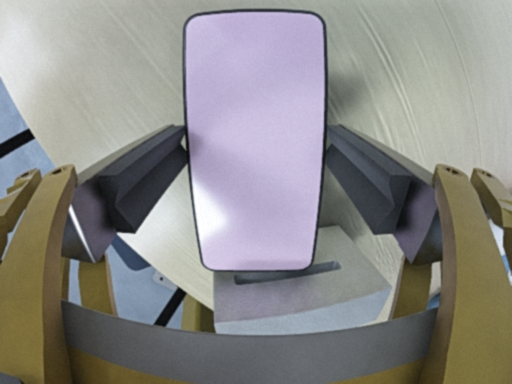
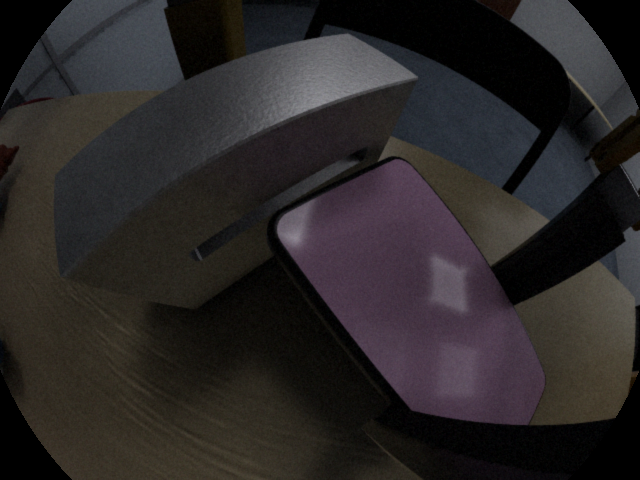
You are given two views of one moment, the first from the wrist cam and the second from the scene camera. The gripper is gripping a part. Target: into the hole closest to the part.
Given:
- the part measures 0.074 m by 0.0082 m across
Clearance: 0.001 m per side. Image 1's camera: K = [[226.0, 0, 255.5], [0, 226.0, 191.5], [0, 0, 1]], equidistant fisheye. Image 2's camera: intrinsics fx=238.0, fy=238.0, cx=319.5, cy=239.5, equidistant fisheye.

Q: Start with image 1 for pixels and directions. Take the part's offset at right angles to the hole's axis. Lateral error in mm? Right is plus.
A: -22.2 mm

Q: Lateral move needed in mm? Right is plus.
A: 22.2 mm

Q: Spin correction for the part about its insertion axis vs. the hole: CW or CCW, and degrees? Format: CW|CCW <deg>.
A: CCW 9
